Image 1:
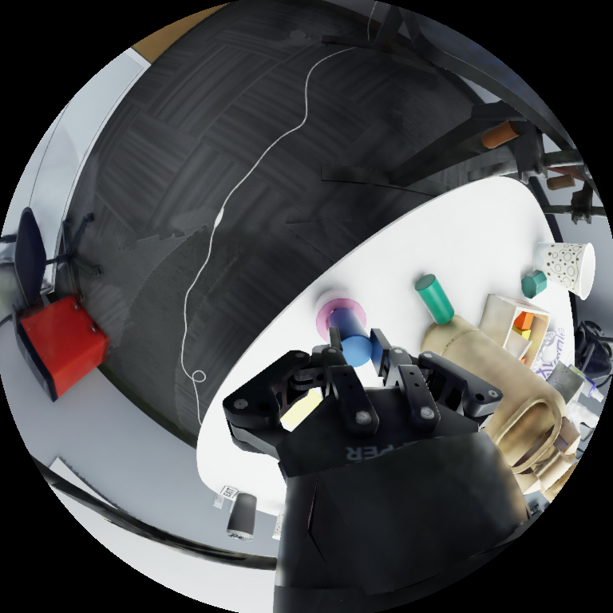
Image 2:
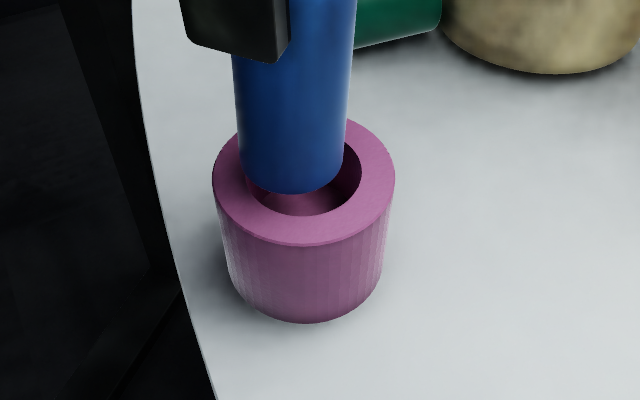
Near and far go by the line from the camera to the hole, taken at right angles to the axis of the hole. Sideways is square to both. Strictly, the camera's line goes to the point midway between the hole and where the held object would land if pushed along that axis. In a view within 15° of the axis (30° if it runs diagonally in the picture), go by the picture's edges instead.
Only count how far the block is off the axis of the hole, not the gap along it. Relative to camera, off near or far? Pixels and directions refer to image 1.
Near

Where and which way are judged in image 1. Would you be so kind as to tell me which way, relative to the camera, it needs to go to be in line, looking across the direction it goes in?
Away from the camera

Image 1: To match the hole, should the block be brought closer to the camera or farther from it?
Farther

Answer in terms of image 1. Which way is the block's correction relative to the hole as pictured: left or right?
Left
